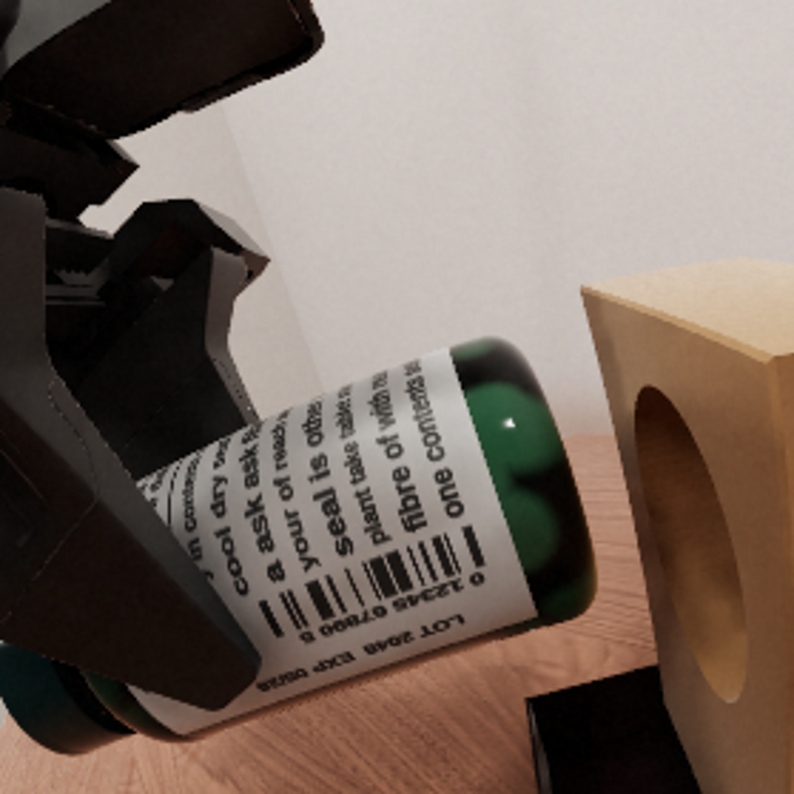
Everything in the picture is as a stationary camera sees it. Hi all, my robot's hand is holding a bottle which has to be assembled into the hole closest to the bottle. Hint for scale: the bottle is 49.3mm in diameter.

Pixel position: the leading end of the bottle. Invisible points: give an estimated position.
(560, 467)
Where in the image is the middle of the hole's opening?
(685, 544)
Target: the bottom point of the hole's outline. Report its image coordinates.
(720, 697)
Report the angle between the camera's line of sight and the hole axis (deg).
77°
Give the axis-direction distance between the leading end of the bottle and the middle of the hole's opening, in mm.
14.7 mm
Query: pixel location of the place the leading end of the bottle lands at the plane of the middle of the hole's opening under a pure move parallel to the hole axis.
(645, 446)
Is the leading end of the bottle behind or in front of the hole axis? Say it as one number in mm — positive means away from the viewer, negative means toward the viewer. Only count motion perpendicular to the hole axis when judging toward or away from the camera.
9.7
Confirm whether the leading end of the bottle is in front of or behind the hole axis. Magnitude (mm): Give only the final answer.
Behind, 9.7 mm
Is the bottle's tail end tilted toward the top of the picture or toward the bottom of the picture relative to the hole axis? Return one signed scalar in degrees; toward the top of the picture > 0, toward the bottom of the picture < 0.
-2
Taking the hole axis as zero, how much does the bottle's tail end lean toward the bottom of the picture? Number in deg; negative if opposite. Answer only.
2
